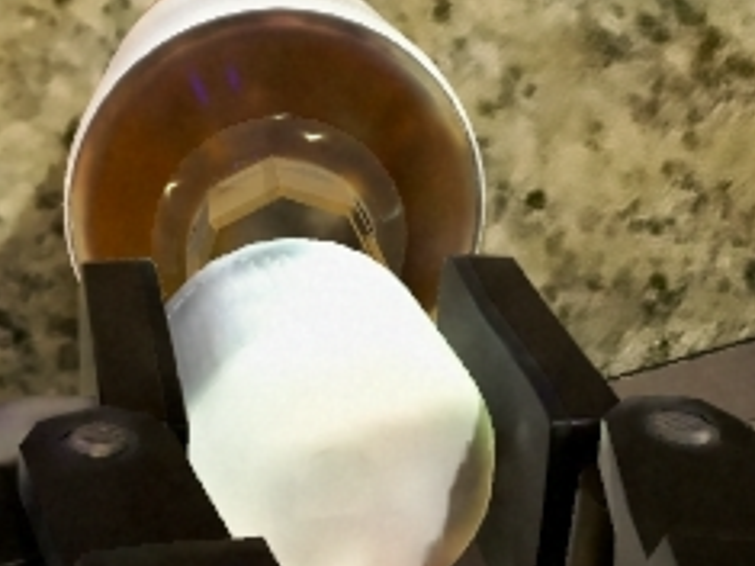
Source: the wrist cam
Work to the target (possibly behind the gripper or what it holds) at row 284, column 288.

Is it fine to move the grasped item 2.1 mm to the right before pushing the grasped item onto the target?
No. Tilt the grasped item's rear end 6 degrees to the left and 7 degrees toward the top of the picture, pivoting on its leading end. Then make that move, and guide it straight on.
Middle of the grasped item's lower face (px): (288, 379)
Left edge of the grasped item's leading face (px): (138, 383)
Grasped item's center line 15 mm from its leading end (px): (313, 444)
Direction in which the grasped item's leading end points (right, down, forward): [-0.06, -0.34, 0.94]

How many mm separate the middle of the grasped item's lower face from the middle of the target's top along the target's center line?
Can't tell exactly from nearly end-on: probably 32 to 54 mm. A side view would help.
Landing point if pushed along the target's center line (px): (271, 287)
